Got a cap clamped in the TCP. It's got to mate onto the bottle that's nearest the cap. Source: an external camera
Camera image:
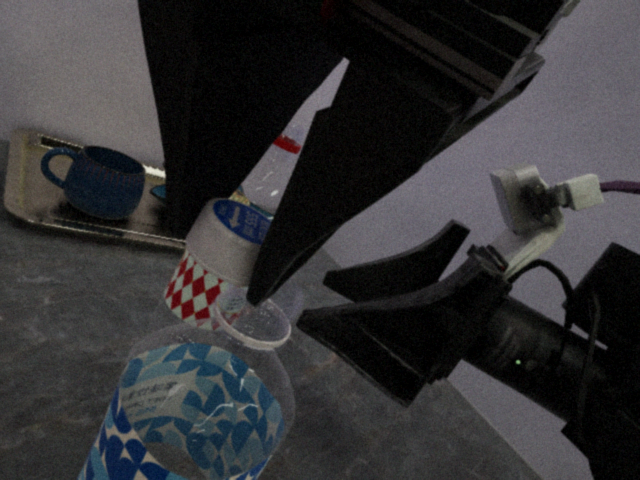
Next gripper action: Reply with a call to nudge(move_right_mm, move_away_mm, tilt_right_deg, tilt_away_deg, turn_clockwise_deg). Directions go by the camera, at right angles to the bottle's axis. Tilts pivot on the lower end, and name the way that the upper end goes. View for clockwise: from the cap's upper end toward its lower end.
nudge(17.5, 2.5, -4, 2, 0)

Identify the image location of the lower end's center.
(228,256)

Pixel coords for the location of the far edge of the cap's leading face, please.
(239,240)

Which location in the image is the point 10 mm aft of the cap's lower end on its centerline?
(241,233)

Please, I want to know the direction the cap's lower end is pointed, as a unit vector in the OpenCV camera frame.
[-0.53, 0.78, 0.34]

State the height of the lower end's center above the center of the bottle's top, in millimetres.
2.3 mm

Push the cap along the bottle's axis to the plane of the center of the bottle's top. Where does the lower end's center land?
(225,262)
